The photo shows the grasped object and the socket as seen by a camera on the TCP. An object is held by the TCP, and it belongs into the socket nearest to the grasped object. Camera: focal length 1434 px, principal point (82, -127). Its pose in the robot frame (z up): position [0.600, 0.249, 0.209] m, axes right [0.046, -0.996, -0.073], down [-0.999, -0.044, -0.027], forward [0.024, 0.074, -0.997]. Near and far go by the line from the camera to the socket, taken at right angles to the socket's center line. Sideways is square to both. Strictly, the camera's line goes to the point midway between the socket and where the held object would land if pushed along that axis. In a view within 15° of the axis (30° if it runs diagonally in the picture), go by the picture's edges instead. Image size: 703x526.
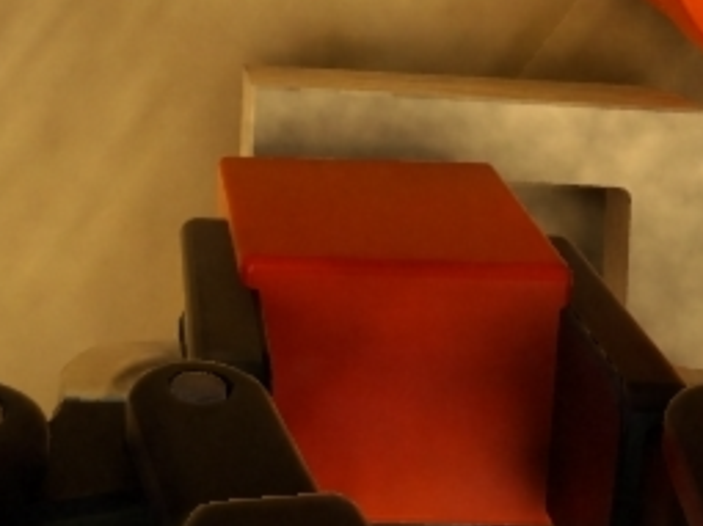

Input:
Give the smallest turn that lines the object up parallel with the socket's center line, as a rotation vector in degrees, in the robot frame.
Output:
[-3, 9, 0]
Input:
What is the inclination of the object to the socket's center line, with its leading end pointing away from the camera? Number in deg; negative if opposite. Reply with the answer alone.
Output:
-9
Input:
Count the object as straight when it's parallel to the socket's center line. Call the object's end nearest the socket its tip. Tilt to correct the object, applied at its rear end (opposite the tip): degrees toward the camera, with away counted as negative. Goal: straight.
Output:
9°
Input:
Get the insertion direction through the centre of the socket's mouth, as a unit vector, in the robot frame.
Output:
[0.00, 0.00, -1.00]
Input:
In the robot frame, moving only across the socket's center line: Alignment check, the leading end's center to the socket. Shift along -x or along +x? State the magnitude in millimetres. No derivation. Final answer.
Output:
-x, 6.1 mm
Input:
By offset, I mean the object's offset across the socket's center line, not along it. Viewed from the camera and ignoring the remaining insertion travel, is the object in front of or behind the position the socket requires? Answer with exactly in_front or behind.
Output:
in_front
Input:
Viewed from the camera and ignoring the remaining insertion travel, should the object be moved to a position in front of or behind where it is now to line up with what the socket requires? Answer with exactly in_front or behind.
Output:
behind
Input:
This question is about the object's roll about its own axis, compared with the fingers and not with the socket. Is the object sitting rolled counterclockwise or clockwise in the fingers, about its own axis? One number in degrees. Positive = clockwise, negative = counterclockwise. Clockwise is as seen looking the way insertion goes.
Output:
-1
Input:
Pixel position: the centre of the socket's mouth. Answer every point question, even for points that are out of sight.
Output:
(466, 316)
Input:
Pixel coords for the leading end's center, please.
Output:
(350, 268)
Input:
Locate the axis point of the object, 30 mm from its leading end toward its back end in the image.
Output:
(396, 385)
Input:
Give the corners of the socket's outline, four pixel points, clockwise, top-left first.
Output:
(315, 169), (631, 187), (621, 465), (304, 442)
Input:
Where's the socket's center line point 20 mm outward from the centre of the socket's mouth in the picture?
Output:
(501, 366)
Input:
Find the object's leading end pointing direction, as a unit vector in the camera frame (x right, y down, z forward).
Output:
[0.03, -0.13, 0.99]
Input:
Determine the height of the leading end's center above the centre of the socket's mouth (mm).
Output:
4.5 mm
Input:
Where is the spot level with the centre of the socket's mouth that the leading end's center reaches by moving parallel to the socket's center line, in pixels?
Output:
(346, 259)
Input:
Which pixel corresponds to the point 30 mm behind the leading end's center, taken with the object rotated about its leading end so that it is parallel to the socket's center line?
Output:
(383, 341)
